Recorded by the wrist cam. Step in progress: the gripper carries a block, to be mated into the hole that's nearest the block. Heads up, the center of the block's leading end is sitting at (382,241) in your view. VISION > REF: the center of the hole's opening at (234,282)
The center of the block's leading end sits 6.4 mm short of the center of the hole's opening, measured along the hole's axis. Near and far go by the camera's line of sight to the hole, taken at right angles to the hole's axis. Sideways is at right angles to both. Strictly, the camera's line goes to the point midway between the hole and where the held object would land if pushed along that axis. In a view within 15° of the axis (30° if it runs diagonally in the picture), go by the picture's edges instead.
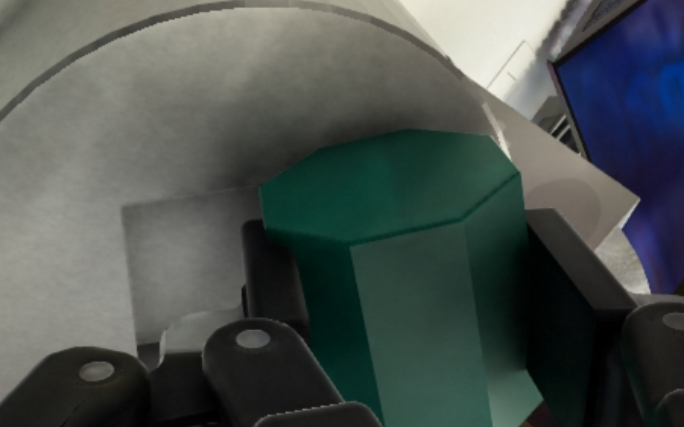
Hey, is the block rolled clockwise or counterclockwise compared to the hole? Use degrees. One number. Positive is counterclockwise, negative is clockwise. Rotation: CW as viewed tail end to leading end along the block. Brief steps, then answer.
Across its leading end, its midline runs from (330,252) to (434,230)
Matched to the hole, that would run from (329,245) to (434,238)
So it's rolled about 9° counterclockwise
Answer: 9
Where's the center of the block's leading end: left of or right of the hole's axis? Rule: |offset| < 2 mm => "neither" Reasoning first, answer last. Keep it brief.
Leading end at (382,241), hole at (234,282)
Gap along the axis ≈ 6.4 mm
Pushed straight in, it lands at (370,221)
Its miss has a component of 149.0 px right
Scale that way ≈ 5.45 px/mm
Offset = 149.0 / 5.45 = 27.3 mm
Answer: right
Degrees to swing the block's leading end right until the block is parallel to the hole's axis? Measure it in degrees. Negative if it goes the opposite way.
-5
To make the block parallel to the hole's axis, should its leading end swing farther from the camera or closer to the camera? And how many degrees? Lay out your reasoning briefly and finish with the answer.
Leading end at (382,241)
30 mm back along its center line: (415,326)
If it were straight, that would be at (445,352)
The difference has a component of 31.4 px closer to the camera
At about 4.56 px/mm, that's 31.4 / 4.56 = 6.9 mm
Its tail end leans asin(6.9 / 30) = 13° that way, so its leading end points farther from the camera
Answer: closer, 13°
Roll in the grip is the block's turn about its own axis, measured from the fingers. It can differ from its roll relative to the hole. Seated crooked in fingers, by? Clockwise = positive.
-11°
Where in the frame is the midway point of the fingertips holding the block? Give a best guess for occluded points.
(392,263)
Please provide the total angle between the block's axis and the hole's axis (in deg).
14°
